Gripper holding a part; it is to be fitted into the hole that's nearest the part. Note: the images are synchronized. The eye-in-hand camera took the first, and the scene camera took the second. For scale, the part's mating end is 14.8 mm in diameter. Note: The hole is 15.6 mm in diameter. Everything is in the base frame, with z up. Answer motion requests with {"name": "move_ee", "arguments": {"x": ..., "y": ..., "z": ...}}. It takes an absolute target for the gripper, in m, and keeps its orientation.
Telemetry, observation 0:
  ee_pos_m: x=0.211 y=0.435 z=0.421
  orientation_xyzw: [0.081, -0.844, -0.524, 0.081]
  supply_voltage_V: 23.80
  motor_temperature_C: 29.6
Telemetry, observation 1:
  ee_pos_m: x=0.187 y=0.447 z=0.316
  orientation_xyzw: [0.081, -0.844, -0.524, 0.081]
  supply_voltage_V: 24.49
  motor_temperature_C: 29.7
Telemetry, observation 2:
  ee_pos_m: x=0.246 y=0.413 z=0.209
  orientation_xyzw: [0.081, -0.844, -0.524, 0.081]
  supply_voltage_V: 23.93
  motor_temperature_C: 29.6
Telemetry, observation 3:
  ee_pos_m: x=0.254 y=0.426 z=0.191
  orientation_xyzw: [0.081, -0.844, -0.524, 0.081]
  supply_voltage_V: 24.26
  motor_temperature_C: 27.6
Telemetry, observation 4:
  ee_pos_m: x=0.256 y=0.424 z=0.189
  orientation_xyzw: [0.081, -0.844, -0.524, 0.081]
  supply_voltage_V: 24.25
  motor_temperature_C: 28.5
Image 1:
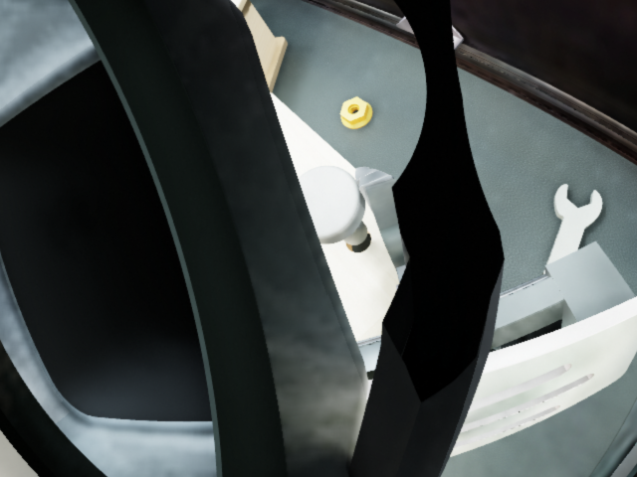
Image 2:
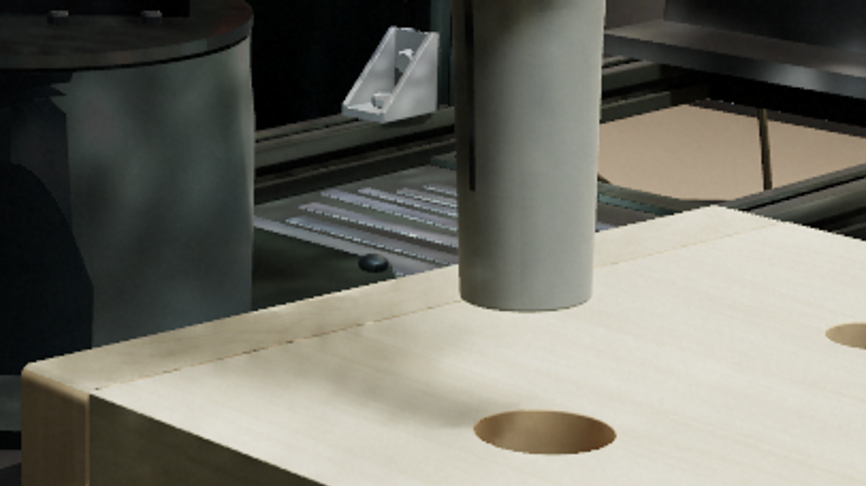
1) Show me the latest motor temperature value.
28.5 C
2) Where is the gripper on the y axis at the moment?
0.424
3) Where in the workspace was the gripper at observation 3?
x=0.254 y=0.426 z=0.191
